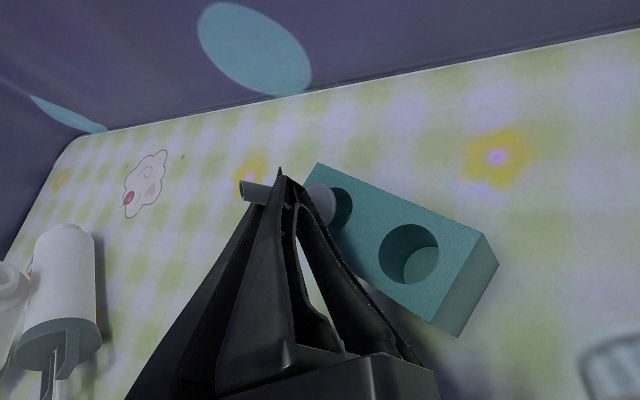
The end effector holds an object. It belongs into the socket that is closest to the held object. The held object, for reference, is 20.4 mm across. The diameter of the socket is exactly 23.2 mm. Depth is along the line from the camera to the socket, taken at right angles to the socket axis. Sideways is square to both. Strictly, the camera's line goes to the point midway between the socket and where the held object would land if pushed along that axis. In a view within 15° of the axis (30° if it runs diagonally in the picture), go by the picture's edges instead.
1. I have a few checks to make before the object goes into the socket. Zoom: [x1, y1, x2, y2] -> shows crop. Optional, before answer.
[190, 70, 400, 280]
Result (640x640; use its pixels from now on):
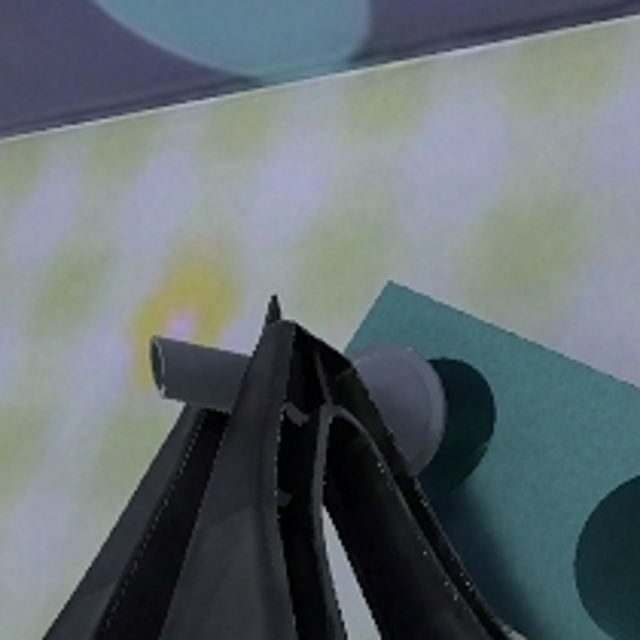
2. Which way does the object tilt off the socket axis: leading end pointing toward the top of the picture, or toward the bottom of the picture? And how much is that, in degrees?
13 degrees up
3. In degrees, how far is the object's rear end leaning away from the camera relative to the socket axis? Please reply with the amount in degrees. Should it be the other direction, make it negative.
-11
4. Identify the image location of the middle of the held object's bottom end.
(382, 415)
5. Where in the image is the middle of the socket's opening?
(425, 428)
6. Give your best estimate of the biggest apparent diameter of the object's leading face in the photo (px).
145
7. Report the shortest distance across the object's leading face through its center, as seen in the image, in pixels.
122
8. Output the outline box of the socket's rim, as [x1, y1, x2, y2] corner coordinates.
[358, 358, 495, 503]
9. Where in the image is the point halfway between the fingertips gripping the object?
(271, 375)
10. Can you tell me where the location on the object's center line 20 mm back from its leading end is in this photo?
(299, 397)
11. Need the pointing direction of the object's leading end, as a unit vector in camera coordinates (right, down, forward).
[0.51, 0.13, 0.85]
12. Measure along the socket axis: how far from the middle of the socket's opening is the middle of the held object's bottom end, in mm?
10.2 mm
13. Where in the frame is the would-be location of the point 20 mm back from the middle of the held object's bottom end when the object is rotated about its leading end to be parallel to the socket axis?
(299, 354)
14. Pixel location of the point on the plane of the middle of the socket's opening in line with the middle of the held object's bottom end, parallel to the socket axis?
(418, 442)
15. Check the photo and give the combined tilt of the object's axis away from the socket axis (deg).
17
